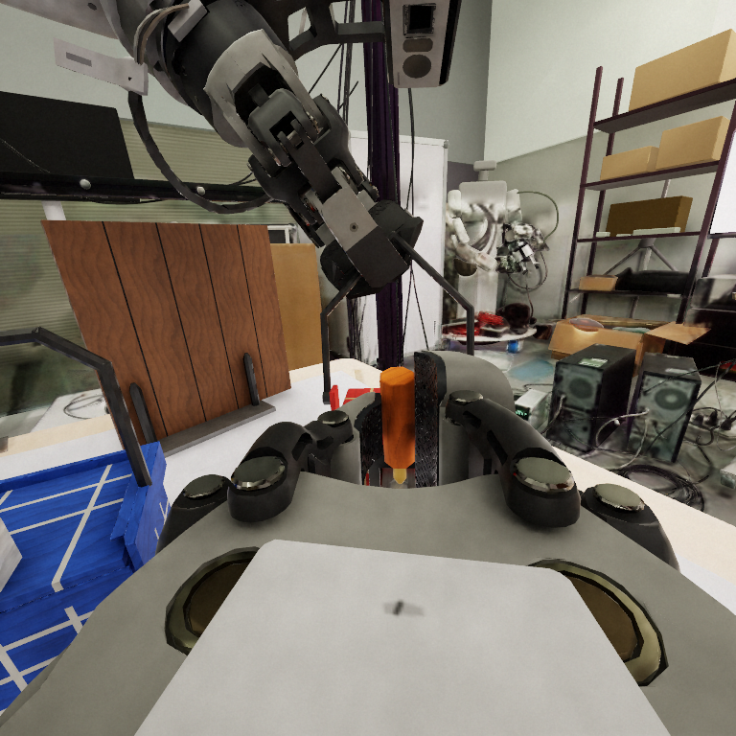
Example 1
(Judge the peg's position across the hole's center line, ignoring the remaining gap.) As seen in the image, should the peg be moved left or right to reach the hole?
Left

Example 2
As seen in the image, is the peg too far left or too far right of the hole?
Too far right

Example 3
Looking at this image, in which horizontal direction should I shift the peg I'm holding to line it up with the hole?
To the left.

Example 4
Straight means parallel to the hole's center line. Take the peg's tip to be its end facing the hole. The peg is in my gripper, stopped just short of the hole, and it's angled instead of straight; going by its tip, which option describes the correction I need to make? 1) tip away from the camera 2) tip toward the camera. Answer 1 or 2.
2

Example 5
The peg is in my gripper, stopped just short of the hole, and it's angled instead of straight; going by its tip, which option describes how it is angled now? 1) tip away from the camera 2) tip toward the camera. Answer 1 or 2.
1

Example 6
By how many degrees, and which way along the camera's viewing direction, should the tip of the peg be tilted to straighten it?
12° toward the camera
